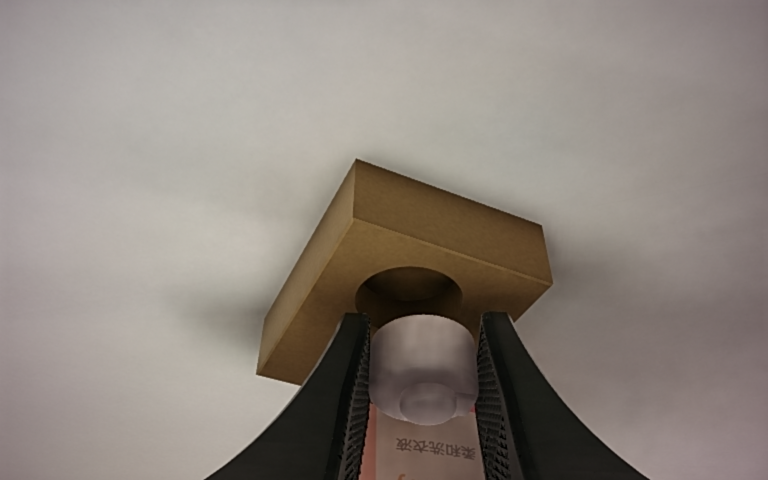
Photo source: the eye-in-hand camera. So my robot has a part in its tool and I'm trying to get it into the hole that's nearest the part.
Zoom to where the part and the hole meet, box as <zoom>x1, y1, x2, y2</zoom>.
<zoom>250, 210, 520, 480</zoom>
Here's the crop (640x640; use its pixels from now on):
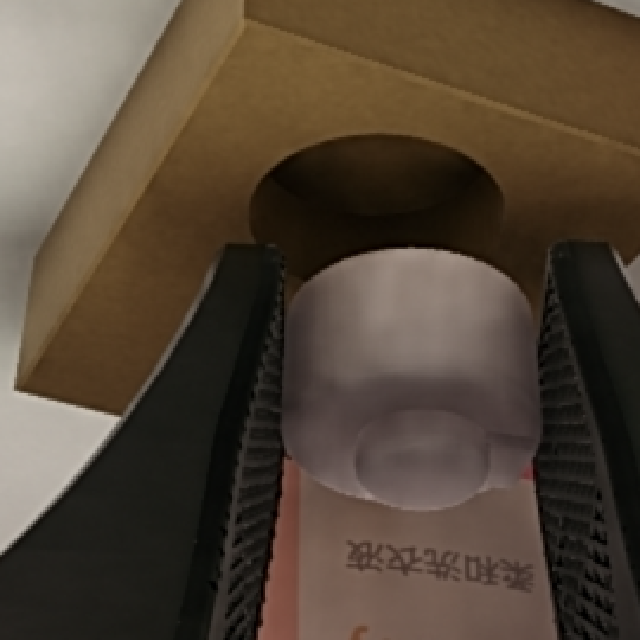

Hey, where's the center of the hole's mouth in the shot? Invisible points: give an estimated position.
(376, 218)

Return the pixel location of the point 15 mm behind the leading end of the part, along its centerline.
(411, 447)

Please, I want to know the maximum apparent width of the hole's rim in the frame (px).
258 px

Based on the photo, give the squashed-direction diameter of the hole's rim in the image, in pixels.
160 px

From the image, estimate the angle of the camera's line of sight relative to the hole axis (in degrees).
52 degrees

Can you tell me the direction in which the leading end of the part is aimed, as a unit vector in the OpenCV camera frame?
[0.02, -0.73, 0.69]

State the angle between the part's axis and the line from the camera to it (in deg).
55 degrees

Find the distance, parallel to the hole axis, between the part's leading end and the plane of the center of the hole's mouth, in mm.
9.5 mm

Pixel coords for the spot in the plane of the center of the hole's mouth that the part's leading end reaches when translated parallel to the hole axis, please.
(406, 243)

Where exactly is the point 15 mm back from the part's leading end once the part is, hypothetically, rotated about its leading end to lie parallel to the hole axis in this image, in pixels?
(412, 447)

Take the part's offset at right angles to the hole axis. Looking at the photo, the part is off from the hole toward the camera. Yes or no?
No

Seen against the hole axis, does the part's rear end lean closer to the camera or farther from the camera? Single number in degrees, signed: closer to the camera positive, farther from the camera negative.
0
